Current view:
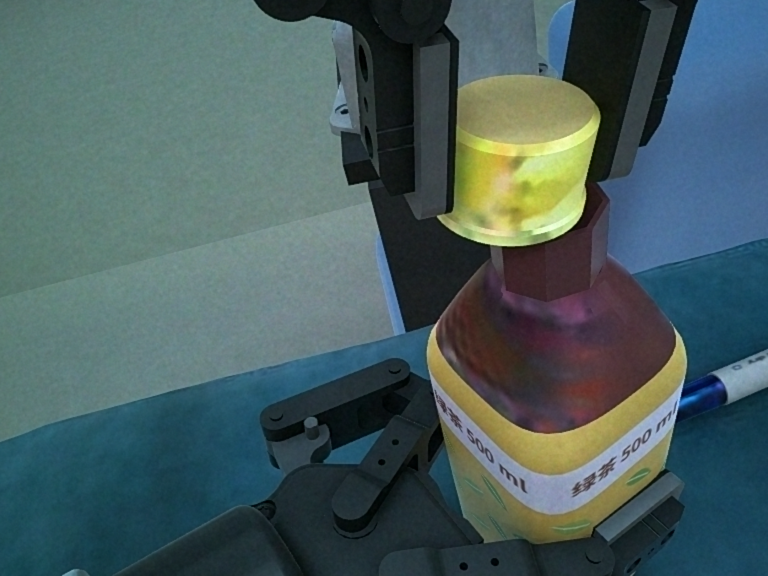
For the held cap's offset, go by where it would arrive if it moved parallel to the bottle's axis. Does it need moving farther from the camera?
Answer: Yes.

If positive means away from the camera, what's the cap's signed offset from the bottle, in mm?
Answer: -6 mm

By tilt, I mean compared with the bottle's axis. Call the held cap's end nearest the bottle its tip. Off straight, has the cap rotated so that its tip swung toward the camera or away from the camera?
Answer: Toward the camera

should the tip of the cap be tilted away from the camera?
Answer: yes

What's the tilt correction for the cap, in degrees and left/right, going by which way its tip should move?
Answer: 9° right

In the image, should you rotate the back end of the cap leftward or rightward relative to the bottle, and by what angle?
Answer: Leftward, 9°

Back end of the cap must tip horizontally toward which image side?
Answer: Left

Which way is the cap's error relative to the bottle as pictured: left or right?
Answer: Left
